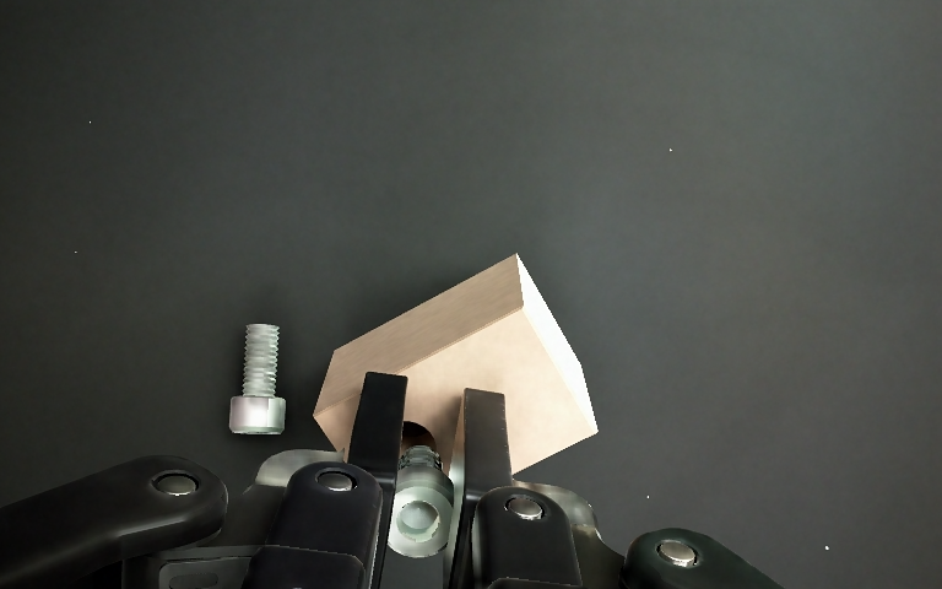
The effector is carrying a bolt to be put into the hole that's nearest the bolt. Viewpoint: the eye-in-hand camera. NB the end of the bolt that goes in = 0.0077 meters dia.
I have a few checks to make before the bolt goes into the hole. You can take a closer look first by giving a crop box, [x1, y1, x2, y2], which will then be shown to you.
[300, 339, 550, 589]
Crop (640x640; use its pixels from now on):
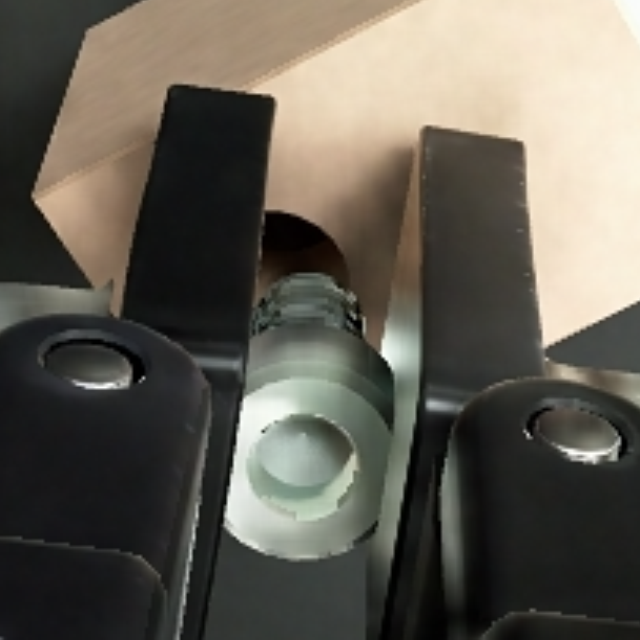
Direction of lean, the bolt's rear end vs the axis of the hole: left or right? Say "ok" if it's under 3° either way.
ok
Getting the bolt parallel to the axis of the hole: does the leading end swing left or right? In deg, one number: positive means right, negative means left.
1
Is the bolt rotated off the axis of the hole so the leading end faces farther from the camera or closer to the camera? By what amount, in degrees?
Farther, 11°
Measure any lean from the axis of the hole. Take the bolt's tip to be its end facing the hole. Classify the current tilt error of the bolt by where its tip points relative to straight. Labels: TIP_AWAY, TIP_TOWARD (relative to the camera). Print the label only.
TIP_AWAY
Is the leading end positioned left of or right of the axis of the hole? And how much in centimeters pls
Right, 0.30 cm
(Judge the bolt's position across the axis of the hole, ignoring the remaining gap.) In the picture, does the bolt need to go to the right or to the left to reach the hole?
It needs to go to the left.
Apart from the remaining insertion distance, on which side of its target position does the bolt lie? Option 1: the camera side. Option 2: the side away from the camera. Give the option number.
2
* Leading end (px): (307, 326)
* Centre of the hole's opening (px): (269, 282)
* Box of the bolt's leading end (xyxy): [251, 272, 364, 380]
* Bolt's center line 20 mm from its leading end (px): (304, 436)
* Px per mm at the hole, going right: 14.5
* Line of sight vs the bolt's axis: 19°
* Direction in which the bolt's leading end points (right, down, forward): [-0.04, -0.16, 0.99]
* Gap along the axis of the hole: 0.23 cm
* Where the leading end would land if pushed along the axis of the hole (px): (309, 310)
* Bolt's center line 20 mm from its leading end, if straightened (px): (291, 490)
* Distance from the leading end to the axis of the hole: 0.35 cm
